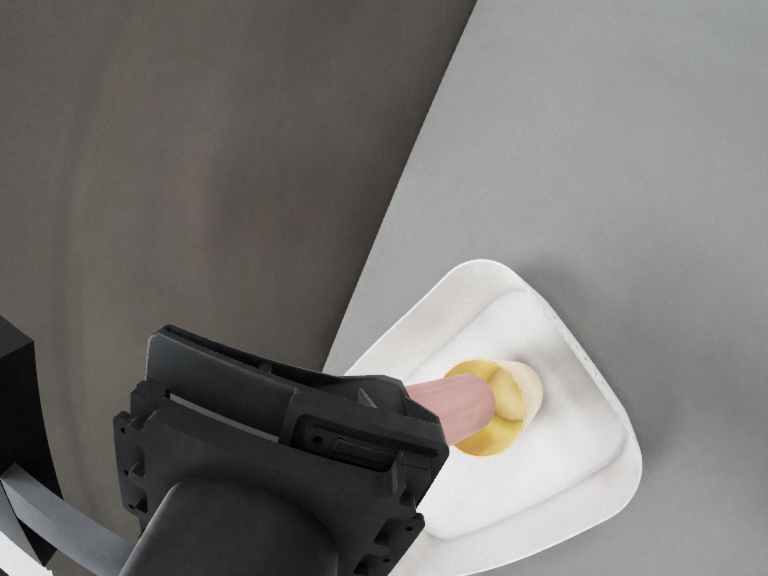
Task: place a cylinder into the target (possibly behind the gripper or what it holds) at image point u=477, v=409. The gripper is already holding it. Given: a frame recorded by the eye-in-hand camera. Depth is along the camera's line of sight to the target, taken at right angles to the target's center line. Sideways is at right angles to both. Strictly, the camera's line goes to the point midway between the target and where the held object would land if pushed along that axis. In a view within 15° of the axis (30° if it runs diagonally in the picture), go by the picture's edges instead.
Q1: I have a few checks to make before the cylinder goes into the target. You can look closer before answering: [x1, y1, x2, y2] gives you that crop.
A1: [390, 300, 560, 470]
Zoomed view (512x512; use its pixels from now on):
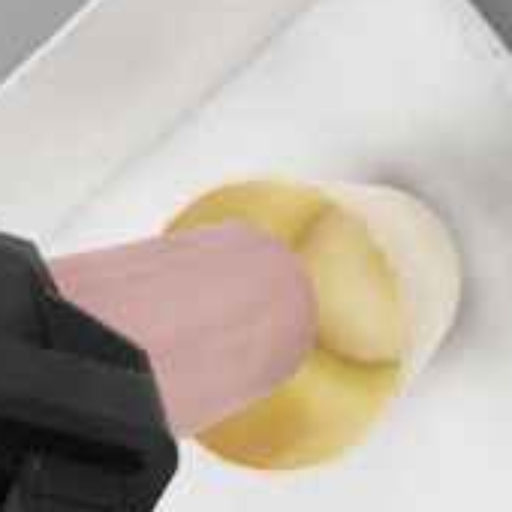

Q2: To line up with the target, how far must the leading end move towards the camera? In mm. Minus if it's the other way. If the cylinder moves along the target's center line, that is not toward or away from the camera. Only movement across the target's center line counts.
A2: 3

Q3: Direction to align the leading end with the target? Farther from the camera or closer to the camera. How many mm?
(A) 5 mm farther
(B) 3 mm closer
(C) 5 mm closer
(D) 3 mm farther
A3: B

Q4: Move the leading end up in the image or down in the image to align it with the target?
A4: Down

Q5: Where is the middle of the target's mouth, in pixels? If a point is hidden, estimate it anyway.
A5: (262, 329)

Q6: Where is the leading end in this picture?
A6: (235, 309)

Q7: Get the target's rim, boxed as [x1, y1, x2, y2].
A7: [137, 182, 402, 471]

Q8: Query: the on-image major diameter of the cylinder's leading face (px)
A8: 178 px

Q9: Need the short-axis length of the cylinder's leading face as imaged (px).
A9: 158 px

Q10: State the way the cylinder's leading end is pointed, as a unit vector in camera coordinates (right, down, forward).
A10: [0.66, 0.09, 0.75]

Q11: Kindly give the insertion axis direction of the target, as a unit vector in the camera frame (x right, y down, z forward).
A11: [0.67, 0.09, 0.74]

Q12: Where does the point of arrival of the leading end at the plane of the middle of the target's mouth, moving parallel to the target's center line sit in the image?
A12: (243, 307)
